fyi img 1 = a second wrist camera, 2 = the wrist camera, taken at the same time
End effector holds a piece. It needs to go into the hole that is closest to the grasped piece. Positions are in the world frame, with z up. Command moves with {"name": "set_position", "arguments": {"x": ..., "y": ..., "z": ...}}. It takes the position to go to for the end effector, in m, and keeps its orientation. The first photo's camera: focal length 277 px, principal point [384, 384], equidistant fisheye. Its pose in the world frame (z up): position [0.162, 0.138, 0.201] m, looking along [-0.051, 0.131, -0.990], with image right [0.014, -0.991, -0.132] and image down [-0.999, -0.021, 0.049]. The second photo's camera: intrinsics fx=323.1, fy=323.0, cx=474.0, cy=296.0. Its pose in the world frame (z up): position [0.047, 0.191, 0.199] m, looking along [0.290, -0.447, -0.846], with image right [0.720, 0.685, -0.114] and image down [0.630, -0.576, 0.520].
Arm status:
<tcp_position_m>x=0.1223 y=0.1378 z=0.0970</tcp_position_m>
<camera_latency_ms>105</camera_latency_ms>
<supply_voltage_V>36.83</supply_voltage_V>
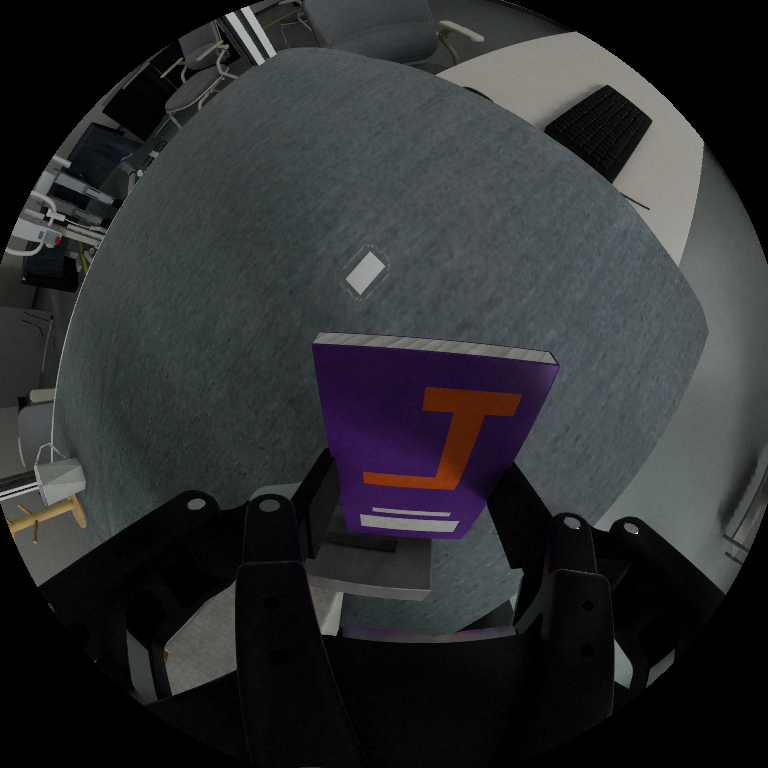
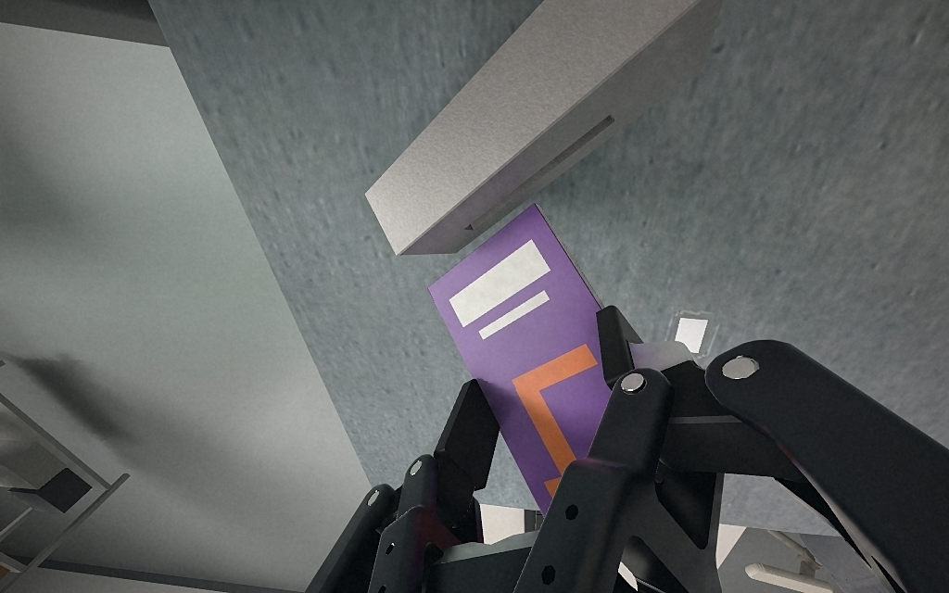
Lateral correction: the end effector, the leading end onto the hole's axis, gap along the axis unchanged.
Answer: {"name": "set_position", "arguments": {"x": 0.1223, "y": 0.1722, "z": 0.1056}}

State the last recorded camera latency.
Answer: 105 ms

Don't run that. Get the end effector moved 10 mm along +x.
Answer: {"name": "set_position", "arguments": {"x": 0.1323, "y": 0.1378, "z": 0.0970}}
